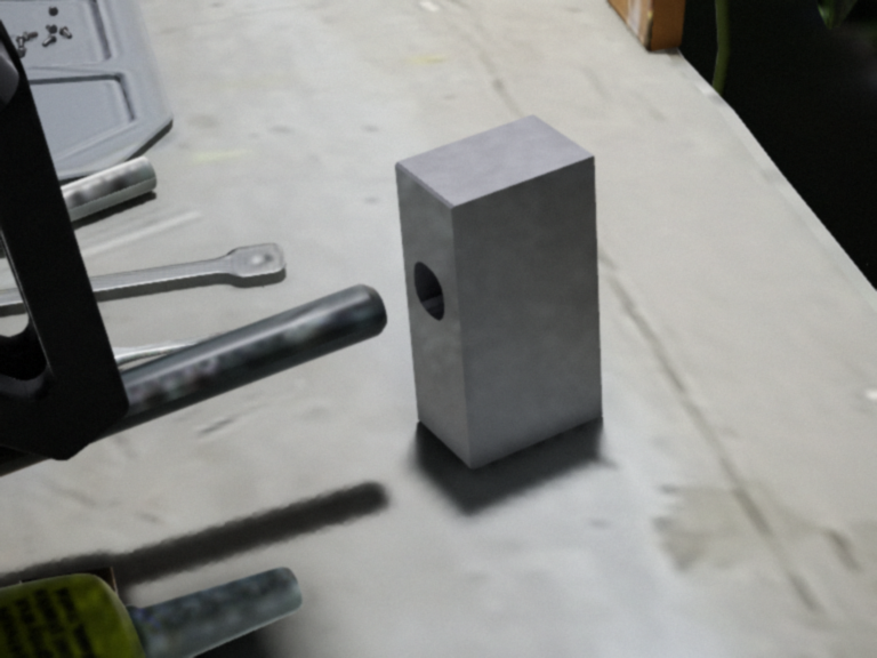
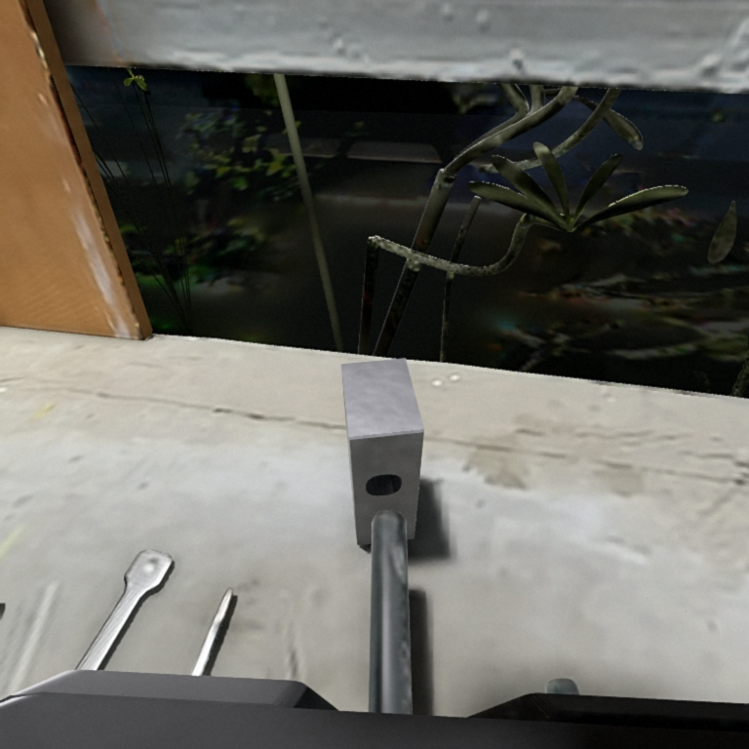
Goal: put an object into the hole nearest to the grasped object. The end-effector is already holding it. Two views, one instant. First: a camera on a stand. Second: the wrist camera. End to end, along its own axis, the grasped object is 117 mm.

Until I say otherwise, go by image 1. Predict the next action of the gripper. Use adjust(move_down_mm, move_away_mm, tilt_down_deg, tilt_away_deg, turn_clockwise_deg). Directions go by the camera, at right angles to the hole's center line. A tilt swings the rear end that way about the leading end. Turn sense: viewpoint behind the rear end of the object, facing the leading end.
adjust(0.6, 0.5, 0, -10, 0)

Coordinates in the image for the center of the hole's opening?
(428, 291)

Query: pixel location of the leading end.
(380, 305)

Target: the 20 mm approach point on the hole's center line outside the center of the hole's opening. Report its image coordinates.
(326, 329)

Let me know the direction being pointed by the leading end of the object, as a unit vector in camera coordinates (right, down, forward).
[0.91, -0.34, 0.24]

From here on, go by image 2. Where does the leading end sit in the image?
(389, 514)

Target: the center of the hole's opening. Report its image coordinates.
(383, 485)

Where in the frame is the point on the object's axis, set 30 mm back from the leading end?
(389, 645)

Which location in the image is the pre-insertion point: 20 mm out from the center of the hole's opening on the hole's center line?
(395, 554)

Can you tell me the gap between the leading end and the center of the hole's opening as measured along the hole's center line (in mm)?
9.5 mm

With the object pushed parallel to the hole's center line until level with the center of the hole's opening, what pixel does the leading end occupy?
(383, 483)

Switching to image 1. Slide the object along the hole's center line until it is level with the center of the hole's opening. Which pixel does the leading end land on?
(428, 287)
